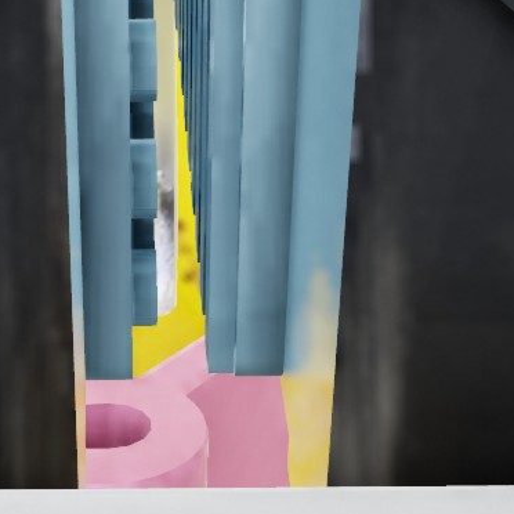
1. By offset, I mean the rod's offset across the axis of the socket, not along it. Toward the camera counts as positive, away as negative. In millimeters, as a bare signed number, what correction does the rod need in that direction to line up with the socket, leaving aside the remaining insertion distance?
-3.3
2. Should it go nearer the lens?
No
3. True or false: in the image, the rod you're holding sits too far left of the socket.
False
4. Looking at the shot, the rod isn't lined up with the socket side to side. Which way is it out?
Right
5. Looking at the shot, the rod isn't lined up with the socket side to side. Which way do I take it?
Left
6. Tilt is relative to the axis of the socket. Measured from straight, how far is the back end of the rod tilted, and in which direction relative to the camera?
7°, toward the camera
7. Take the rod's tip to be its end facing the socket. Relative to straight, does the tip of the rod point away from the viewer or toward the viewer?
away
